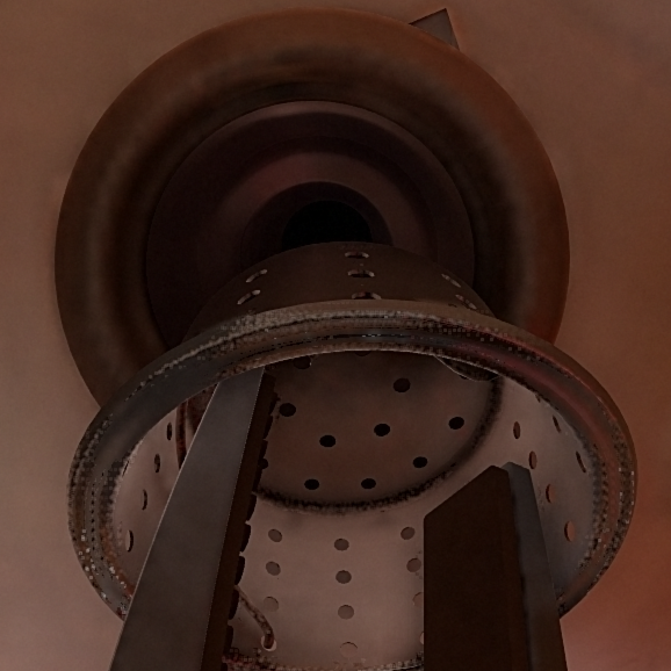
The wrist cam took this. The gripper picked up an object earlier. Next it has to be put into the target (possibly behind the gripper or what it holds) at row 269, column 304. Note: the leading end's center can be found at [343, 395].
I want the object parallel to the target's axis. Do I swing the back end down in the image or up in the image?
Up
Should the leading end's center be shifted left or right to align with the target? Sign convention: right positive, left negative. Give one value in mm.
-7.5
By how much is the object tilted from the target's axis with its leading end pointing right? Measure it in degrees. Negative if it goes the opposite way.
-2
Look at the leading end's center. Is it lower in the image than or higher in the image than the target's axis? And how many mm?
Lower, 23.7 mm
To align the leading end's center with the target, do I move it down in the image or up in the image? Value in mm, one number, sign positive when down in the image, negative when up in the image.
-23.7
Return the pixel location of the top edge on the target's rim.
[302, 51]
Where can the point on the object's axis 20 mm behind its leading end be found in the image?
[349, 466]
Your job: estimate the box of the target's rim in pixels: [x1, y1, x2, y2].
[96, 53, 523, 474]
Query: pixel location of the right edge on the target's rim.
[524, 270]
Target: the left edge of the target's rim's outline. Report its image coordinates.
[95, 285]
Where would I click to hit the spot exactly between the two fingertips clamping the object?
[364, 460]
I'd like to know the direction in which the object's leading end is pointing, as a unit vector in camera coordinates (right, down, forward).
[-0.10, -0.63, 0.77]
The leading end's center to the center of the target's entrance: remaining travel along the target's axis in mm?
Hard to tell when looking along the axis: about 5 to 17 mm. A side view would help.
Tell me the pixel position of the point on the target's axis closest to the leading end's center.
[300, 273]
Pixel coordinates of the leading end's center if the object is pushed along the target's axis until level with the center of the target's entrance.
[343, 381]
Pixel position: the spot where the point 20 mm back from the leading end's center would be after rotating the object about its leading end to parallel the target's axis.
[345, 434]
